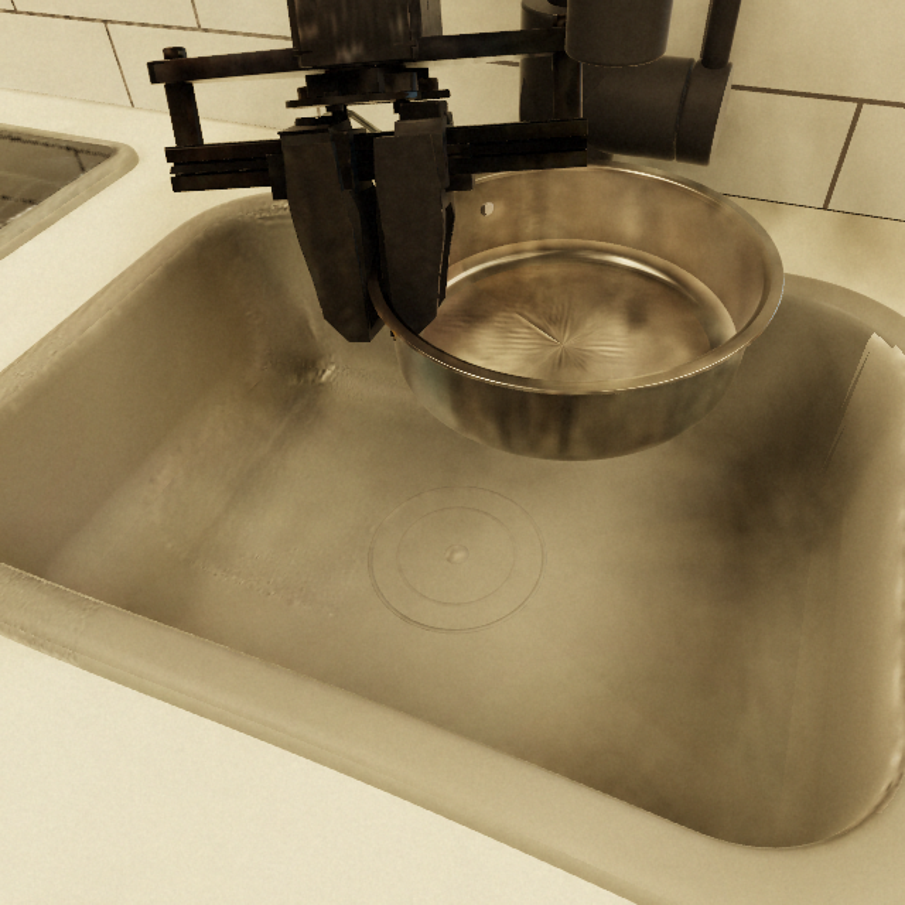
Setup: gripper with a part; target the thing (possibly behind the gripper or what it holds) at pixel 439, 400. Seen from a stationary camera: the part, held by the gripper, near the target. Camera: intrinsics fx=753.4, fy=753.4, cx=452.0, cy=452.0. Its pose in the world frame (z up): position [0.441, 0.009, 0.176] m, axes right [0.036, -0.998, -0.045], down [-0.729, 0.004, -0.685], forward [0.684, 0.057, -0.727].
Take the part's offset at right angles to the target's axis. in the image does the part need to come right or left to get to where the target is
left
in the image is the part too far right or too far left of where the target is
too far right
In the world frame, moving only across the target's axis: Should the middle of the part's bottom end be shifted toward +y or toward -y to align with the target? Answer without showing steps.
+y
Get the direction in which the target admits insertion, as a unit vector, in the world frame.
[0.00, 0.00, -1.00]
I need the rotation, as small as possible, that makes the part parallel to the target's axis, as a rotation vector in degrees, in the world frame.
[1, 0, 0]
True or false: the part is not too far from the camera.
False
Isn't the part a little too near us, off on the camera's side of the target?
No
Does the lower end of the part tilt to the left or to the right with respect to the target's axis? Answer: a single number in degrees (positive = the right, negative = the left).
0.6
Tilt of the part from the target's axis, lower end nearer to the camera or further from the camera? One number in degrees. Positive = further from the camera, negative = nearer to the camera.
0.4
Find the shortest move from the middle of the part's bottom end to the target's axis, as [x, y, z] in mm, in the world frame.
[-19.0, 32.4, 0.0]
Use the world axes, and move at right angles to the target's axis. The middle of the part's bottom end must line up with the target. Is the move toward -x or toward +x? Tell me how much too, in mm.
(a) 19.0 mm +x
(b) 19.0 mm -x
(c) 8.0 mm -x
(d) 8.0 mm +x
b
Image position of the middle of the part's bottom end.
[562, 347]
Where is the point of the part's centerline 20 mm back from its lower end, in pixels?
[566, 285]
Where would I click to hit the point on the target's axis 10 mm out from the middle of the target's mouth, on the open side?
[437, 370]
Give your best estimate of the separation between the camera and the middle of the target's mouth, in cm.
19.4 cm
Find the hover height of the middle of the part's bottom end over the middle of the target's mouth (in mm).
1.3 mm
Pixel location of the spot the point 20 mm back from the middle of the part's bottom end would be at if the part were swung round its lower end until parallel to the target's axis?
[567, 285]
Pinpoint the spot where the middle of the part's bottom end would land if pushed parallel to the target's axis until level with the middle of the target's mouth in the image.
[562, 351]
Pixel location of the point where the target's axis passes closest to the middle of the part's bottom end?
[439, 396]
